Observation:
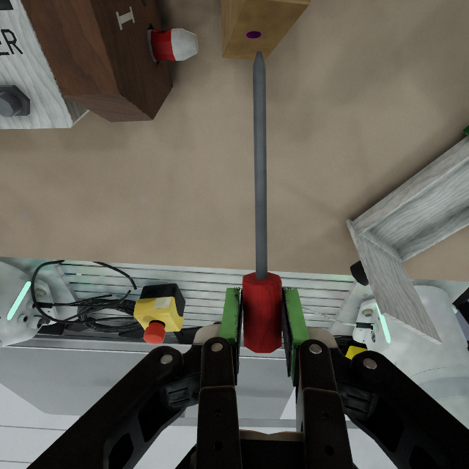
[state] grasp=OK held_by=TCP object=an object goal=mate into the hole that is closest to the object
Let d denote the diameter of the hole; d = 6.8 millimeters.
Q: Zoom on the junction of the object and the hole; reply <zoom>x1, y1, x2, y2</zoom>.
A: <zoom>220, 20, 350, 150</zoom>
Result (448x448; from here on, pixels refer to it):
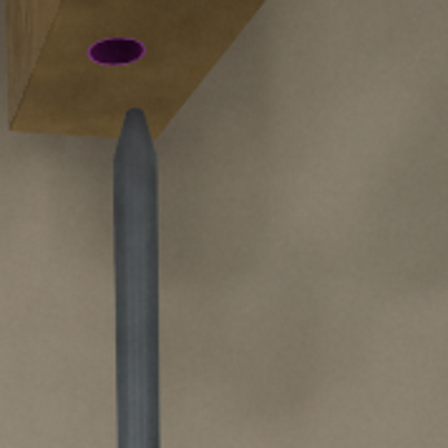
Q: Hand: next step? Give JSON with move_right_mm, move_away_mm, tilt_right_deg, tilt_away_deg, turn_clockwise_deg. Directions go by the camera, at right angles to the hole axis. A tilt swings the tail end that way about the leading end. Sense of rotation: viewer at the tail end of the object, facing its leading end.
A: {"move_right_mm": -2.3, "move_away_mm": -1.6, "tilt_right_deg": -1, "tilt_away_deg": 1, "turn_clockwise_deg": 0}
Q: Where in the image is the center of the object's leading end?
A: [134, 110]
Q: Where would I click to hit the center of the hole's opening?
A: [116, 51]
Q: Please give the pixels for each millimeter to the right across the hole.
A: 7.8
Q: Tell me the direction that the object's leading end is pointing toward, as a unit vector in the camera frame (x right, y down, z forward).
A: [-0.03, -0.98, -0.18]
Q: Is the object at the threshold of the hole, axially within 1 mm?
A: No
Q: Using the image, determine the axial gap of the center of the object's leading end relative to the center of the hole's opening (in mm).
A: 6
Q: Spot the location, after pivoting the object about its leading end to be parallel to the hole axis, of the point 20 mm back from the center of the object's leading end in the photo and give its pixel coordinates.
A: [134, 273]
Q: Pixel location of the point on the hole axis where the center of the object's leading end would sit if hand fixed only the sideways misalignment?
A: [116, 105]
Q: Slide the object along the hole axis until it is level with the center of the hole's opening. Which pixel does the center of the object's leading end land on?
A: [134, 56]
